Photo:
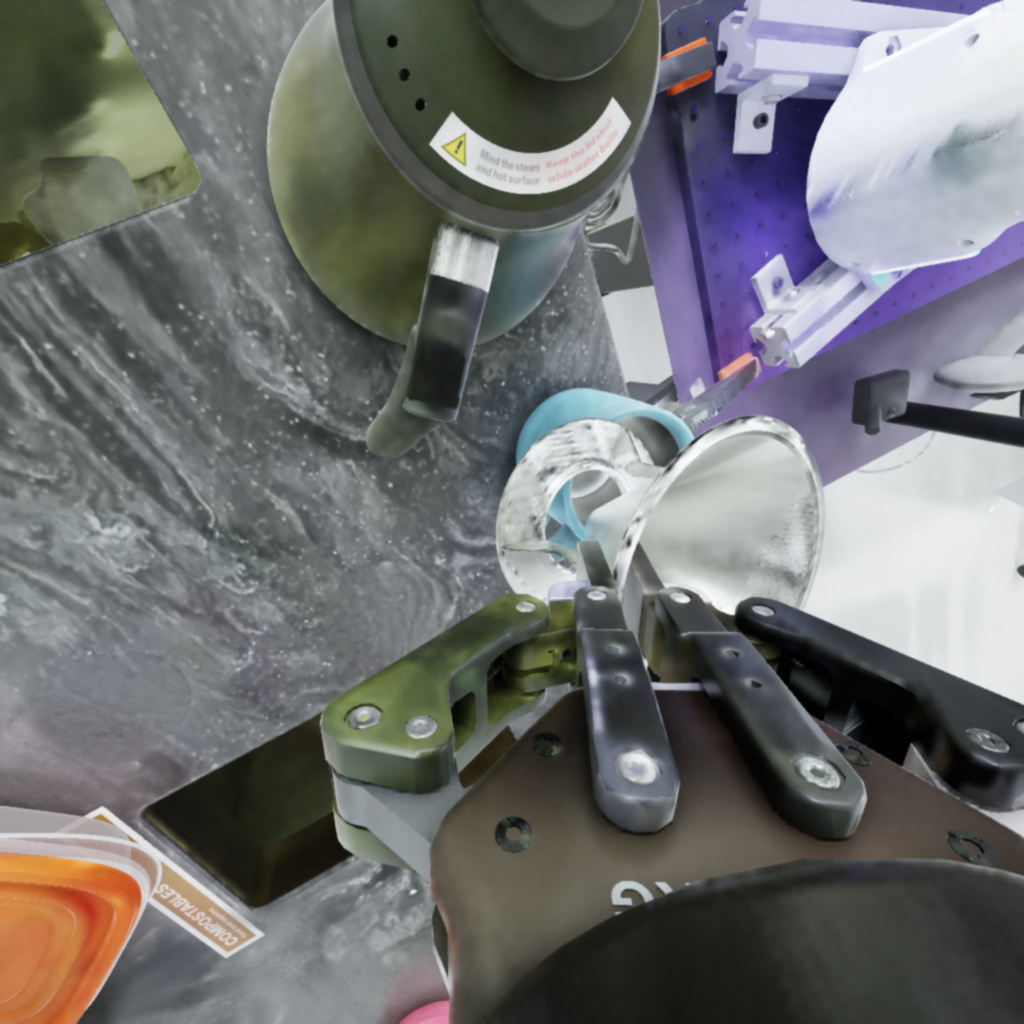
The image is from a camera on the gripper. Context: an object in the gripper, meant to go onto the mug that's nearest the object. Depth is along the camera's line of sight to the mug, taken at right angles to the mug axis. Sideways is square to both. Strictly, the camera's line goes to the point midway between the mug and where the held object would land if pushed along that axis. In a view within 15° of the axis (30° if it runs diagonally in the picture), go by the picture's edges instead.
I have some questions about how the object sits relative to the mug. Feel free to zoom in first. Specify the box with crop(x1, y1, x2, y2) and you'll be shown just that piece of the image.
crop(330, 240, 880, 790)
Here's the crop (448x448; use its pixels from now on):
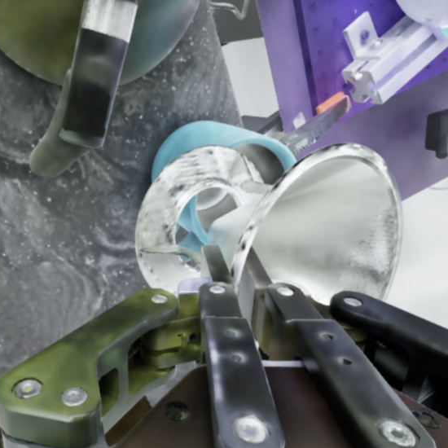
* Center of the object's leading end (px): x=207, y=227
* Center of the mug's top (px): x=248, y=198
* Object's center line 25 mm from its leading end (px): x=235, y=239
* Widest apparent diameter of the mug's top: 127 px
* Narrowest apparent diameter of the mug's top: 104 px
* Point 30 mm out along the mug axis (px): x=275, y=212
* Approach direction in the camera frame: [-0.30, -0.32, 0.90]
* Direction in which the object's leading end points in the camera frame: [-0.50, -0.23, 0.84]
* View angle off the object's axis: 41°
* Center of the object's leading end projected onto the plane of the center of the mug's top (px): x=196, y=219
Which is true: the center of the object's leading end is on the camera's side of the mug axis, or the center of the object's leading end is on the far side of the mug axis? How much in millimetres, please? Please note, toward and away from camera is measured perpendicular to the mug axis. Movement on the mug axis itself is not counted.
24.9 mm to the camera's side
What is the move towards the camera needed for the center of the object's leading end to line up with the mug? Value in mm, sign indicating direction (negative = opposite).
-24.9
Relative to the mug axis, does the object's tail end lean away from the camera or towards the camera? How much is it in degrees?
9° away
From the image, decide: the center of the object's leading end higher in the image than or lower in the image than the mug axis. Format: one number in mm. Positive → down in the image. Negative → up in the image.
+28.8
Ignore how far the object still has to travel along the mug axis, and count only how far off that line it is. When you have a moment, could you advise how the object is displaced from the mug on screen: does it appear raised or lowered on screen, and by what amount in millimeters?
Lowered, 28.8 mm
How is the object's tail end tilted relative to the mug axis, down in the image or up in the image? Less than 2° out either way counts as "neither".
Up
